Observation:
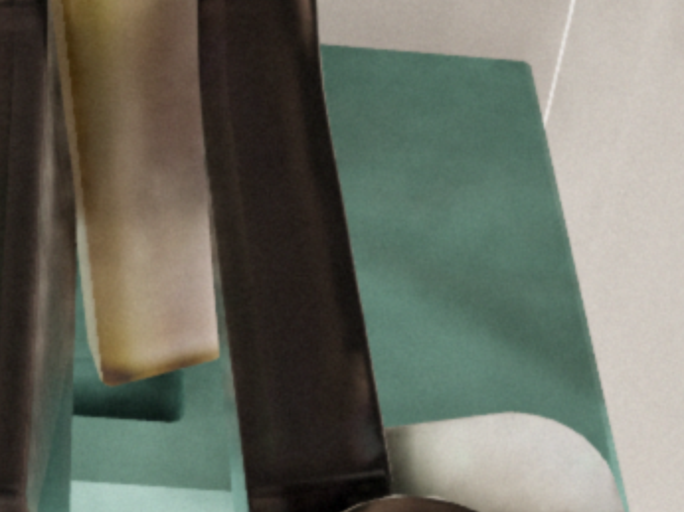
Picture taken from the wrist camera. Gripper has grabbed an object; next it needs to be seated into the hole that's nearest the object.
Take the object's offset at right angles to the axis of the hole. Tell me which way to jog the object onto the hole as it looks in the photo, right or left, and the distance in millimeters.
Left, 3 millimeters
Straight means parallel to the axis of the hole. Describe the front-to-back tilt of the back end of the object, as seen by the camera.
Leaning toward the camera
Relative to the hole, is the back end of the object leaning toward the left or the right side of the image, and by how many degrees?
Toward the left side, 6 degrees
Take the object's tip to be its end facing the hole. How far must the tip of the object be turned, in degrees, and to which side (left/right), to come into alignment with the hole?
6 degrees, left
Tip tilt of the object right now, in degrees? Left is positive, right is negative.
-6°
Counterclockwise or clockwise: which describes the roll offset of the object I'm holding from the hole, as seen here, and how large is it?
Counterclockwise, 17°.
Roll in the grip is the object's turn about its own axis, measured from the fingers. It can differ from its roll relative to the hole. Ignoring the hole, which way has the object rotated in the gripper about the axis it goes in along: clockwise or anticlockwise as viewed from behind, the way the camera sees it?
anticlockwise
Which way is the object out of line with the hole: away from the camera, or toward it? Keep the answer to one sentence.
It is out of line toward the camera.
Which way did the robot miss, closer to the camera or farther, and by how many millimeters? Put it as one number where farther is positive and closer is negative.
-3 mm
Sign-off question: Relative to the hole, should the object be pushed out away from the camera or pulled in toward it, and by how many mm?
Out away from the camera, 3 mm
